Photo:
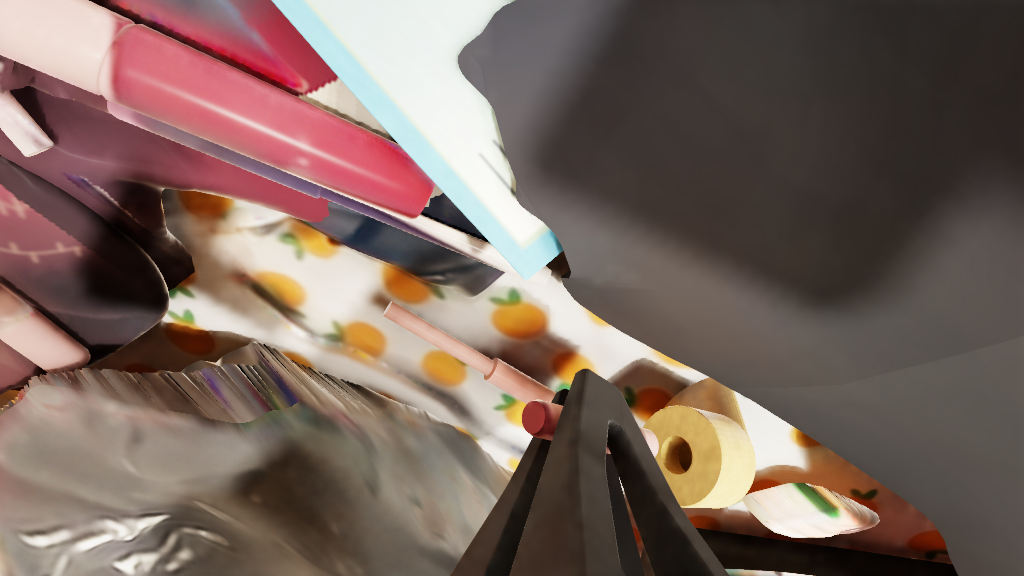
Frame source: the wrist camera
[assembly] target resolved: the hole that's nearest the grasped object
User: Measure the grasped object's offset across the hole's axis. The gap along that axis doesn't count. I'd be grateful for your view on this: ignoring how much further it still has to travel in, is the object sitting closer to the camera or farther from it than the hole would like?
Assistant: closer

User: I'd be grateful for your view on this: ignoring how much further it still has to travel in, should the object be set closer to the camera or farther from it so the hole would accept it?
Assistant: farther

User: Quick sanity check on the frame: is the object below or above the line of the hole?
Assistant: Above

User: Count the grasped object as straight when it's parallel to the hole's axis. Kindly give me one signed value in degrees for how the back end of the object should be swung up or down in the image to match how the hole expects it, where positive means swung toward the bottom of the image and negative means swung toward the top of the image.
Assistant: +4°
